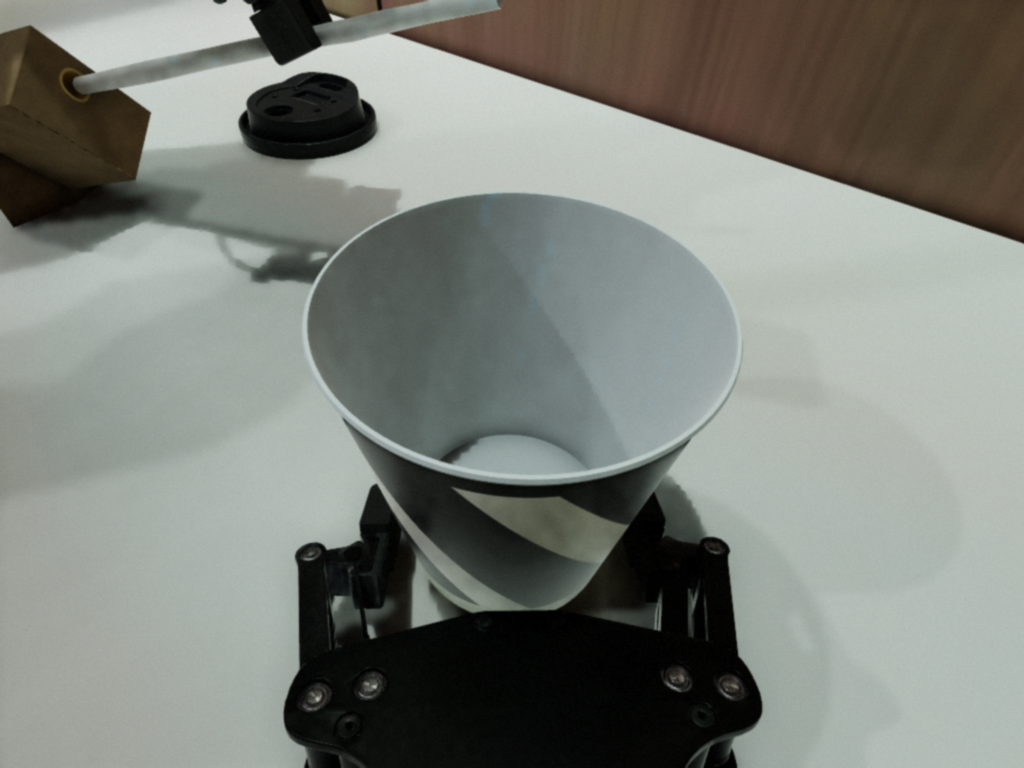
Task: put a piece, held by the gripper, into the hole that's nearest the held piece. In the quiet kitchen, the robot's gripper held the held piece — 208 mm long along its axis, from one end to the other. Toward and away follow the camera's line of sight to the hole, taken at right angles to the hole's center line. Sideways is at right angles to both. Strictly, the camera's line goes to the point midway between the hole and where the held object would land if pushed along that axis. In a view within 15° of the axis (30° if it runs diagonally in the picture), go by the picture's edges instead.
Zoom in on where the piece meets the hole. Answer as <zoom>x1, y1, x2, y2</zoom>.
<zoom>40, 60, 140, 160</zoom>
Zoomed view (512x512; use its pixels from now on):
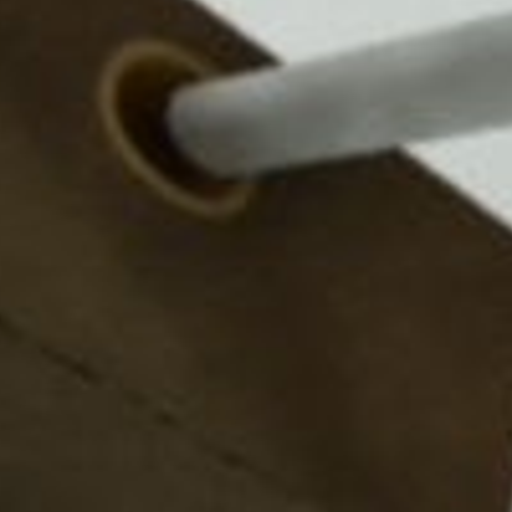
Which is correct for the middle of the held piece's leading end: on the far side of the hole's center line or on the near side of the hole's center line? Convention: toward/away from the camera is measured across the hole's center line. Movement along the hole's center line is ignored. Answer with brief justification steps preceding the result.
Leading end at [211, 131], hole at [182, 129]
Gap along the axis ≈ 0.5 mm
Pushed straight in, it lands at [208, 132]
Its miss has a component of 21.3 px to the far side
Scale that way ≈ 9.61 px/mm
Offset = 21.3 / 9.61 = 2.2 mm
So: Far side
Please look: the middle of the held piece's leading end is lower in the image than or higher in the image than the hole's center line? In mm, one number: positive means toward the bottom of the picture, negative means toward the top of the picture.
0.6
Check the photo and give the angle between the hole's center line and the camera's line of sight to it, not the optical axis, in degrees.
39 deg
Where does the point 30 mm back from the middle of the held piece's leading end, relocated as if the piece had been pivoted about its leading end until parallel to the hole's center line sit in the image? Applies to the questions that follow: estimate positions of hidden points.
[448, 78]
